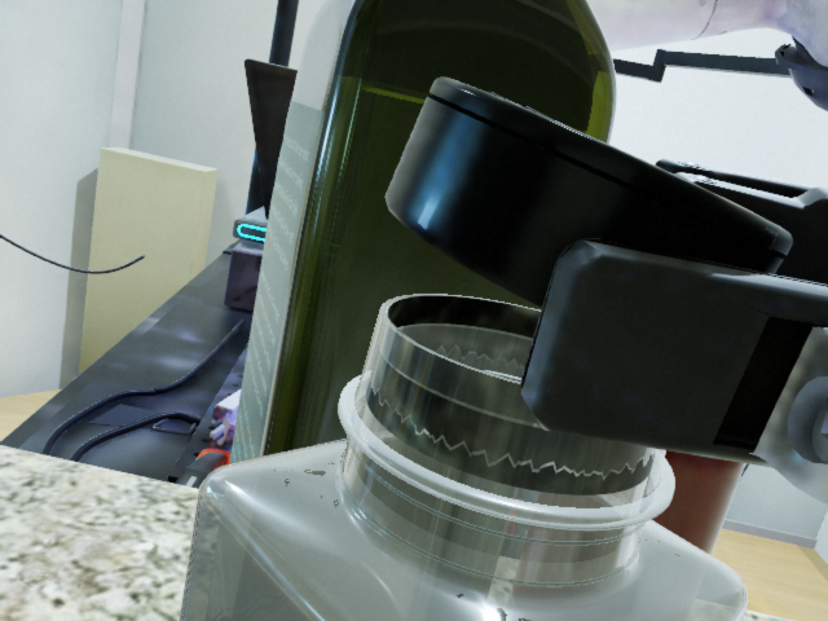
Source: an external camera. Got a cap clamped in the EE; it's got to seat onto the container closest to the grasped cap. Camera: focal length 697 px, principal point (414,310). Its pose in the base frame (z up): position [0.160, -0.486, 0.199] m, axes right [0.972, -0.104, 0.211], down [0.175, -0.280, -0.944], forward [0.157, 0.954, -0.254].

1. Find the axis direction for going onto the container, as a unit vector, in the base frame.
[0.00, 0.00, -1.00]

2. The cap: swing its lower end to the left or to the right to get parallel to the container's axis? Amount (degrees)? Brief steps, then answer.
Lower end at (548,271)
10 mm back along its center line: (579,211)
If it were straight, that would be at (566,207)
The difference has a component of 13.7 px to the right
At about 6.84 px/mm, that's 13.7 / 6.84 = 2.0 mm
Its top leans asin(2.0 / 10) = 12° that way, so its lower end points to the left
=> right, 12°

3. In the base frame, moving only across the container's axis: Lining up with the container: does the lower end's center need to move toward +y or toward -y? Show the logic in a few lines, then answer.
Move to the right ≈ -0.6 mm, along [0.94, -0.33, 0.00]
Move further from the camera ≈ 3.4 mm, along [0.33, 0.94, 0.00]
y: -0.6 × -0.33 + 3.4 × 0.94 = 3.4 mm
=> +y

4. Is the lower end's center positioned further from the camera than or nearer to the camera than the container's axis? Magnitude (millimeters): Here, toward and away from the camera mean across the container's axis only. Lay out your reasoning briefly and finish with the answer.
Lower end at (548,271), container at (527,336)
Gap along the axis ≈ 11.6 mm
Pushed straight on, it lands at (529,342)
Its miss has a component of 5.5 px nearer to the camera
Scale that way ≈ 1.6 px/mm
Offset = 5.5 / 1.6 = 3.4 mm
=> nearer, 3.4 mm

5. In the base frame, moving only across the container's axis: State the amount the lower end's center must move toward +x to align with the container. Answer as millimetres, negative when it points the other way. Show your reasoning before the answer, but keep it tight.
Move to the right ≈ -0.6 mm, along [0.94, -0.33, 0.00]
Move further from the camera ≈ 3.4 mm, along [0.33, 0.94, 0.00]
x: -0.6 × 0.94 + 3.4 × 0.33 = 0.6 mm
=> 0.6
